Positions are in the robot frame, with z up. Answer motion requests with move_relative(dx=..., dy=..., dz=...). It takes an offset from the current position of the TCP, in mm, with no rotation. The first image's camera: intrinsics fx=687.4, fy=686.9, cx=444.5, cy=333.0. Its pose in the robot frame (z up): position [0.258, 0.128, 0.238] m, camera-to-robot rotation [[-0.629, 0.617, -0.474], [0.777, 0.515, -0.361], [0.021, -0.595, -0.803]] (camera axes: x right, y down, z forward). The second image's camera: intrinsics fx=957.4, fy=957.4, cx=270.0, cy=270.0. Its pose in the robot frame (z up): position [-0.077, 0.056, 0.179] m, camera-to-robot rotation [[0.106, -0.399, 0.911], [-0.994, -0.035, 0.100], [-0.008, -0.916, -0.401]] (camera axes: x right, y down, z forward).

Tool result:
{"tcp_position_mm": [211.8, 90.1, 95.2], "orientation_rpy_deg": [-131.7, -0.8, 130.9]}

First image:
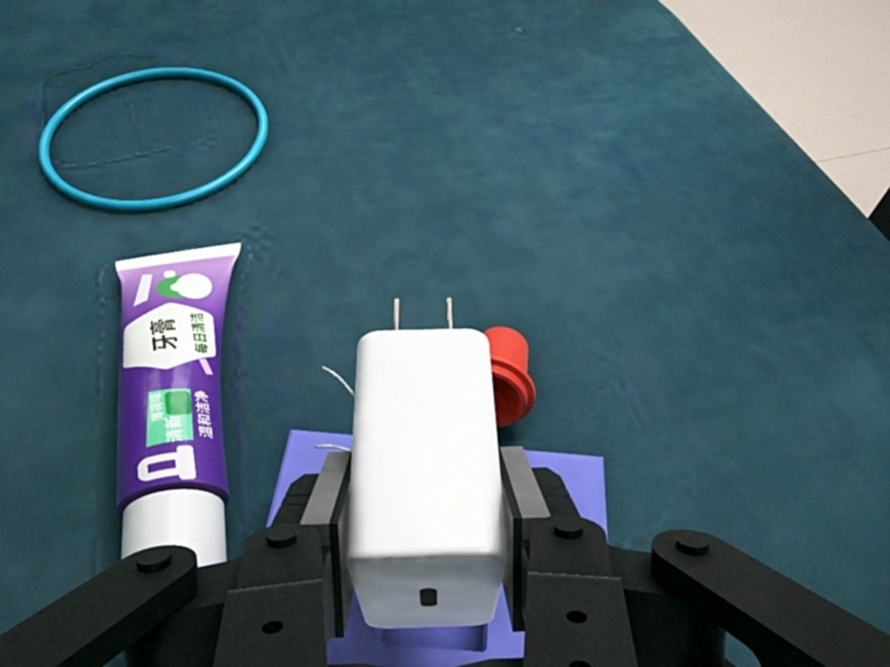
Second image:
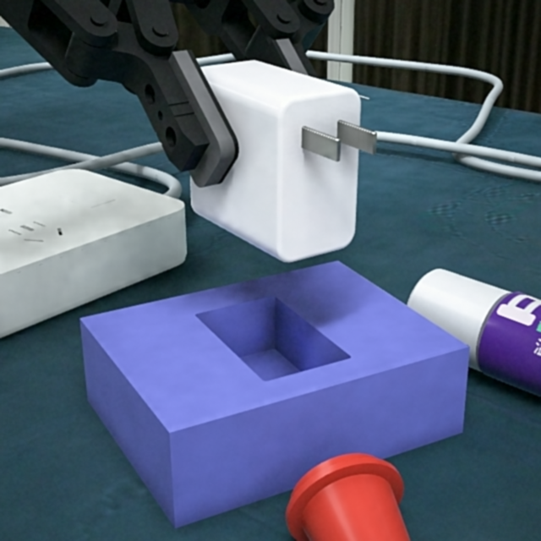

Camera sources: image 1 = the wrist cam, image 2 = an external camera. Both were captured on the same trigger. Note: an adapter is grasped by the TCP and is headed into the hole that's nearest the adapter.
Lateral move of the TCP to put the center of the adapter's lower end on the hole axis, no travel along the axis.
move_relative(dx=-5.3, dy=-0.1, dz=0.0)
